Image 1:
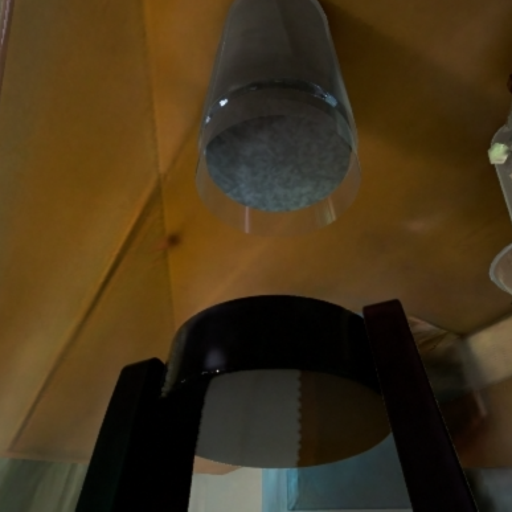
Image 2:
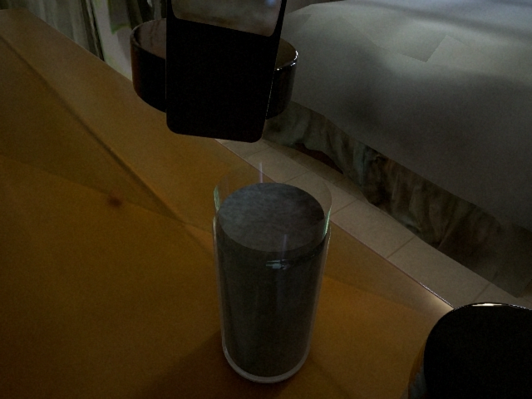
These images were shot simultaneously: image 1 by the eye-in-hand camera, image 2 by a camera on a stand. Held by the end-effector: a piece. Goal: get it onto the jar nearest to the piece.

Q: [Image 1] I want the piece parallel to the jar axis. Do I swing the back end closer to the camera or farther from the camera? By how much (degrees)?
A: farther, 7°
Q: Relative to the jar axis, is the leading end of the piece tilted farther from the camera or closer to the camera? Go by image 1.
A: farther
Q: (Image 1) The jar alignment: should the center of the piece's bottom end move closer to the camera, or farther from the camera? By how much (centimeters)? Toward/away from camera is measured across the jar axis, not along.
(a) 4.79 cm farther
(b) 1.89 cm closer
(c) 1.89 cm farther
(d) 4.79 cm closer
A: b
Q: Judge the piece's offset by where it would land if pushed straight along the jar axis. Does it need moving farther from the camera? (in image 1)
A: No.
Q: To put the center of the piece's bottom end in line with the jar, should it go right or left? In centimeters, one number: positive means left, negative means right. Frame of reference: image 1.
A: -0.08
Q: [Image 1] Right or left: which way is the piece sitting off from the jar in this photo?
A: left
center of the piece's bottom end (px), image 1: [277, 360]
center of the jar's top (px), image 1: [278, 163]
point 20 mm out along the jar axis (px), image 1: [279, 222]
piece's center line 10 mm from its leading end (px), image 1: [276, 410]
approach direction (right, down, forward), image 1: [-0.03, -0.70, 0.71]
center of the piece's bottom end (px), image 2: [214, 87]
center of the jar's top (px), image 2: [271, 213]
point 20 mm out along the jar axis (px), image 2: [273, 164]
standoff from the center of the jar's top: 4.19 cm
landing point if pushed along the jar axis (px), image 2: [221, 200]
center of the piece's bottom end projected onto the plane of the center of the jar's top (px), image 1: [276, 213]
